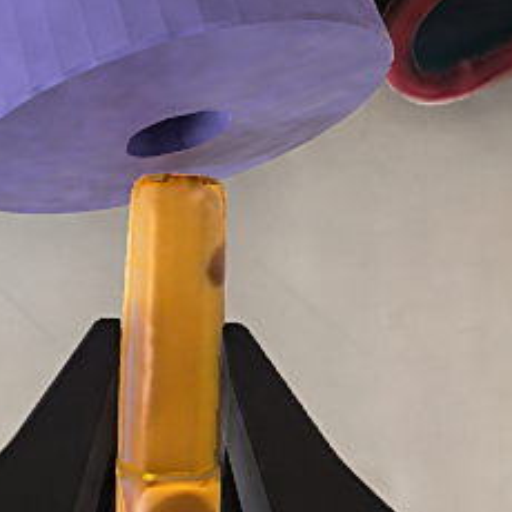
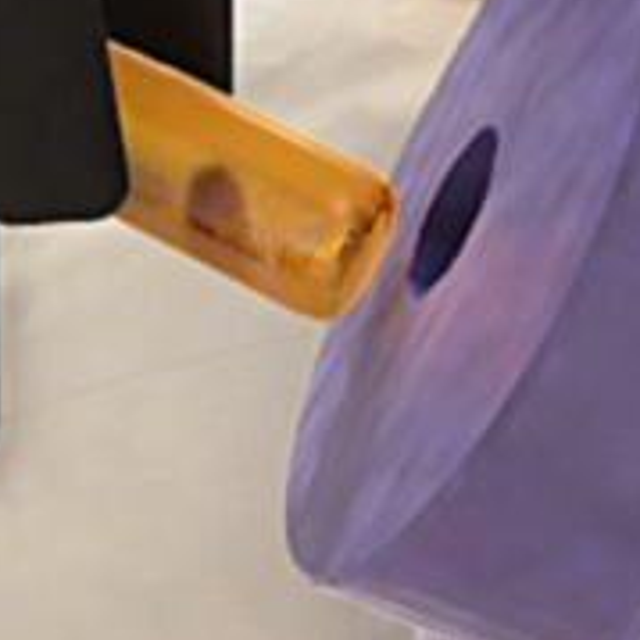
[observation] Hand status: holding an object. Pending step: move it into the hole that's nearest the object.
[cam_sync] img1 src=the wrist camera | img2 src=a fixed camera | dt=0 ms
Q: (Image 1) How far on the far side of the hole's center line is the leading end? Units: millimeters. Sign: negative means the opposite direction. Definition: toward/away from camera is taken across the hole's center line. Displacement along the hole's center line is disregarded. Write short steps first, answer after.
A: Image 1: leading end at [179, 174], hole at [178, 134]
Image 2: leading end at [372, 261], hole at [451, 213]
Let g be the gap along the axis, d the offset away from image 1's camera, and s the offset to the right in image 1
s ≈ -1.3 mm
In image 1 it looks 5.0 mm out along the axis: 0.95 g + 0.32 d = 5.0
In image 2 it looks 6.0 mm across the axis (down is positive): 0.81 d + 0.59 s = 6.0
Solving: g = 2.4 mm, d = 8.4 mm
Final answer: 8.4

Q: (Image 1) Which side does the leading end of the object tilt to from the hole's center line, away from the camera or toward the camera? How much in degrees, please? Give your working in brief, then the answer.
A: If it were straight, the object would be seen about 74° from end-on
It's seen about 88° from end-on
Its back end leans 88 - 74 = 14° away from the camera, so its leading end points toward the camera
Final answer: toward, 14°

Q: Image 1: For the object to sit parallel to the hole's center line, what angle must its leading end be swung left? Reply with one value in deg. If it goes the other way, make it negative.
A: 19

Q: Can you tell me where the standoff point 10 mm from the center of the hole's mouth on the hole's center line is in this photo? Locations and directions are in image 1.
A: [201, 211]

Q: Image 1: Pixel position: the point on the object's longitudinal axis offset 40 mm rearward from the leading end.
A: [166, 501]

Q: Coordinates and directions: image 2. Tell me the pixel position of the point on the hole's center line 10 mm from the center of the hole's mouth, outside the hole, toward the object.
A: [325, 152]

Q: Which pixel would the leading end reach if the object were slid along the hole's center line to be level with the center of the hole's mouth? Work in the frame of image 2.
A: [400, 275]

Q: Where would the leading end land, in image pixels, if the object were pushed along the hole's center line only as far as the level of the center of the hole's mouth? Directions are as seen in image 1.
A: [174, 156]
